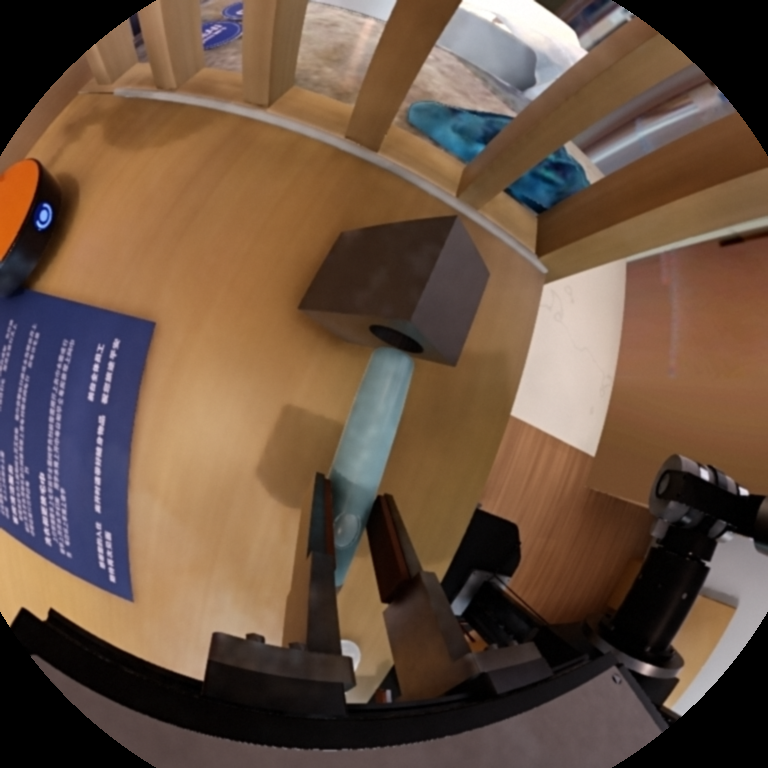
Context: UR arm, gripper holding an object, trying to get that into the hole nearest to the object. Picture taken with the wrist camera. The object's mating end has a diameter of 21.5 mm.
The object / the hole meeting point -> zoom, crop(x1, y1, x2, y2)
crop(260, 240, 480, 460)
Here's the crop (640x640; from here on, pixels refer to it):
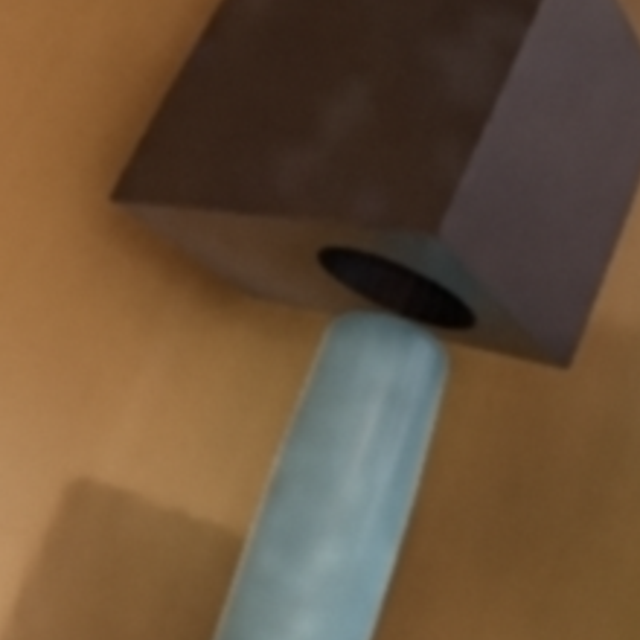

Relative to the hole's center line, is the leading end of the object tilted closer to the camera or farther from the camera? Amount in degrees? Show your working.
If it were straight, the object would be seen about 77° from end-on
It's seen about 71° from end-on
Its rear end leans 77 - 71 = 6° closer to the camera, so its leading end points farther from the camera
So: 6 degrees farther

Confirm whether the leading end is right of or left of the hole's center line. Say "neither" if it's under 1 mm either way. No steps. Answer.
right

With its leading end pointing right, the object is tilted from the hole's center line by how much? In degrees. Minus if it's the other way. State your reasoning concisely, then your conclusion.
Leading end at (392,333)
30 mm back along its center line: (333,514)
If it were straight, that would be at (313,508)
The difference has a component of 19.8 px right
At about 6.63 px/mm, that's 19.8 / 6.63 = 3.0 mm
Its rear end leans asin(3.0 / 30) = 6° that way, so its leading end points left
So: -6

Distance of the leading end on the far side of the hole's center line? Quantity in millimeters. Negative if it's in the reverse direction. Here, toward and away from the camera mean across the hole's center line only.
5.0

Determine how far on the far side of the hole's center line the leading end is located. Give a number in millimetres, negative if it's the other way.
5.0

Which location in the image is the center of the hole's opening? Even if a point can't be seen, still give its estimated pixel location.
(395,290)

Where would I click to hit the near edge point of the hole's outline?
(405,266)

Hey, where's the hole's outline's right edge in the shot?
(474,326)

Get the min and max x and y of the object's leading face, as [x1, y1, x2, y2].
[336, 305, 449, 358]

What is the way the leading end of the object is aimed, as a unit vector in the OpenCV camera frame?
[0.30, -0.92, 0.24]

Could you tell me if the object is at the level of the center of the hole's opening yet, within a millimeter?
no

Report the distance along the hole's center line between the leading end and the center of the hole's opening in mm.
5.3 mm

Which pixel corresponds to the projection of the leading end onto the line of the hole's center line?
(382,320)

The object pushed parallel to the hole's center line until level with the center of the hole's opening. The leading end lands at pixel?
(405,303)

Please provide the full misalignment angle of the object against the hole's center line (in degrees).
9
